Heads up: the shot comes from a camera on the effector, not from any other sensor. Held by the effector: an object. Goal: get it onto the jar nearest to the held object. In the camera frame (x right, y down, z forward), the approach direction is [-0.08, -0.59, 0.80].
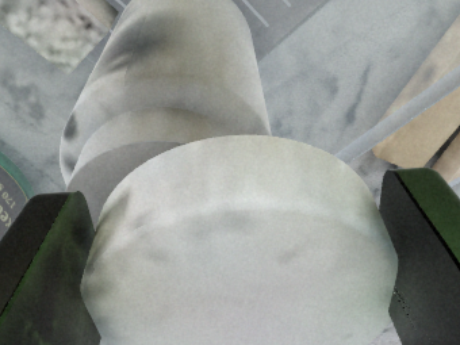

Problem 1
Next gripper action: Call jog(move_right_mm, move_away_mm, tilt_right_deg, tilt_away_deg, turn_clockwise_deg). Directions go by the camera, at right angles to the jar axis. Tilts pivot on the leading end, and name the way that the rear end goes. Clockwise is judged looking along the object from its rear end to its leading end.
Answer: jog(-14.4, 10.6, 0, -2, 0)
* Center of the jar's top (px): (164, 221)
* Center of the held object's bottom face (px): (240, 245)
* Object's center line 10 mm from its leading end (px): (243, 295)
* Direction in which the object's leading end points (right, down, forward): [-0.07, -0.62, 0.78]
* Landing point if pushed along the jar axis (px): (236, 184)
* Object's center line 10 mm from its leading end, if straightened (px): (243, 294)
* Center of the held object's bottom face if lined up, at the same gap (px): (156, 284)
